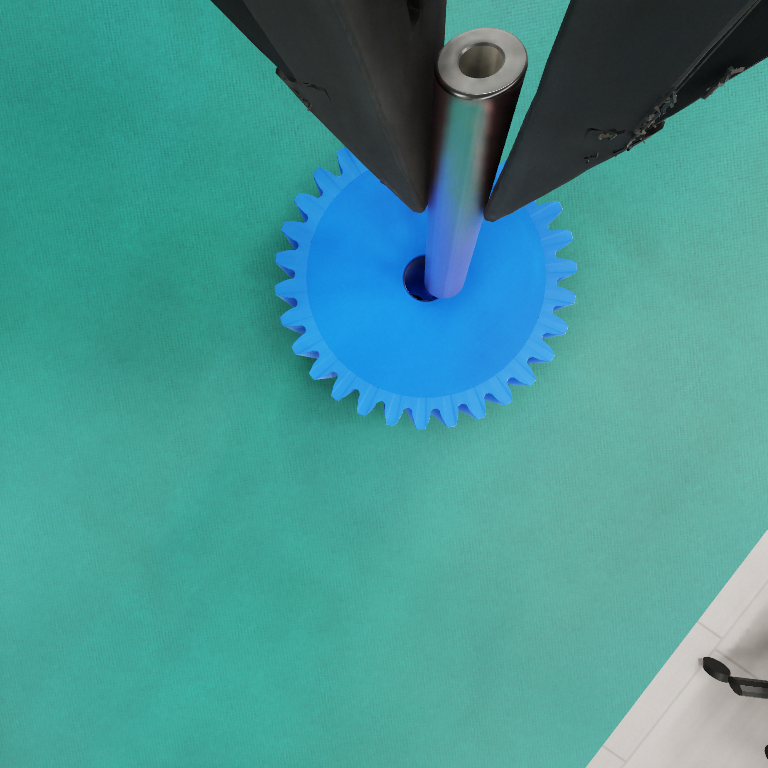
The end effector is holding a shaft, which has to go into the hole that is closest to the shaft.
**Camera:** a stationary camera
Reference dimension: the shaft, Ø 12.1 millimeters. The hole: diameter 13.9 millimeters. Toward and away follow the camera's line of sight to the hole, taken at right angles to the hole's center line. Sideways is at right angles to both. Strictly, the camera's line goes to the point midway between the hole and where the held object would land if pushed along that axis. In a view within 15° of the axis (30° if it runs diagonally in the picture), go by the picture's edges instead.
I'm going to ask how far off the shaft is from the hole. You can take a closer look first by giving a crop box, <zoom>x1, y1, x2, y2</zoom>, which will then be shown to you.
<zoom>350, 140, 540, 330</zoom>
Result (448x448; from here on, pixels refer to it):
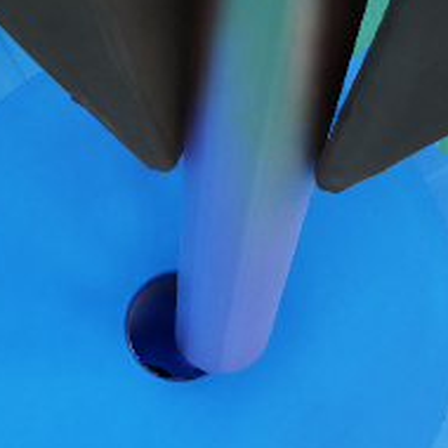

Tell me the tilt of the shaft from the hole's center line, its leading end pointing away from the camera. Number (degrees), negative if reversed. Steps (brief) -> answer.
Leading end at (221, 332)
30 mm back along its center line: (252, 149)
If it were straight, that would be at (293, 225)
The difference has a component of 53.1 px farther from the camera
At about 11.6 px/mm, that's 53.1 / 11.6 = 4.6 mm
Its upper end leans asin(4.6 / 30) = 9° that way, so its leading end points closer to the camera
So: -9

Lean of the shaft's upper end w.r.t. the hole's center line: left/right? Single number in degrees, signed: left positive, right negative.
12

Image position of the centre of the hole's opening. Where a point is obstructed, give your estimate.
(179, 325)

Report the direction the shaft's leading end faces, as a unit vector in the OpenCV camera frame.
[0.11, 0.20, 0.97]

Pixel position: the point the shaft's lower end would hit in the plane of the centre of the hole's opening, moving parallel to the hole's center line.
(217, 339)

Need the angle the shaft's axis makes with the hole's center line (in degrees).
15°
